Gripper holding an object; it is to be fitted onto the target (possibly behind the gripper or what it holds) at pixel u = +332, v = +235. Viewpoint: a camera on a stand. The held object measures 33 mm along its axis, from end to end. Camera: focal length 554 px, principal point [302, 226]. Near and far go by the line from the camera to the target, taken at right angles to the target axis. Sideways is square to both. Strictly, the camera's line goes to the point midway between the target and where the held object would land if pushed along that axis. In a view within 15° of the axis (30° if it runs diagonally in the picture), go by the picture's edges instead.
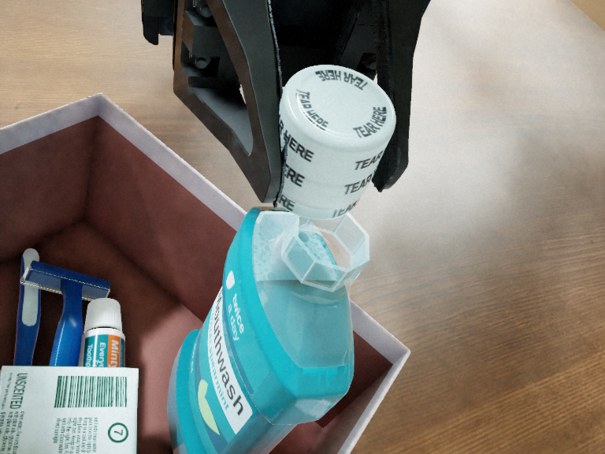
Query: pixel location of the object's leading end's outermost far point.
[331, 148]
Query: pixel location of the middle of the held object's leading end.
[311, 179]
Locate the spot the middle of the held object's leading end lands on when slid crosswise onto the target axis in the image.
[341, 222]
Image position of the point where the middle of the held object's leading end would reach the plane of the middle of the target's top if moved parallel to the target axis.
[304, 193]
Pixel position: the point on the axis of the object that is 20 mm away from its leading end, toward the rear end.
[329, 135]
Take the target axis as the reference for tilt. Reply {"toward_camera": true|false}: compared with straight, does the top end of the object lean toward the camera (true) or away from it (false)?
{"toward_camera": true}
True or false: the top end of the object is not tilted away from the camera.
True
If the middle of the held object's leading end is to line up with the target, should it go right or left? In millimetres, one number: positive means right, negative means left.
+14.4
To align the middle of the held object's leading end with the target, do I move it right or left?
Right
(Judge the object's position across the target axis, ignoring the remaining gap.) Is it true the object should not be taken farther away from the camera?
Yes
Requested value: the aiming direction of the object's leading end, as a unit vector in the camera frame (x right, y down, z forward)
[-0.23, 0.54, 0.81]
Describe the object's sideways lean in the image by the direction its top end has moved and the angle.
Left, 5°
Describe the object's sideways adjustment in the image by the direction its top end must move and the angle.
Right, 5°
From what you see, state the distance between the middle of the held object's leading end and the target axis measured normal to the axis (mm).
17.4
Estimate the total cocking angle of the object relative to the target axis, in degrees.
11
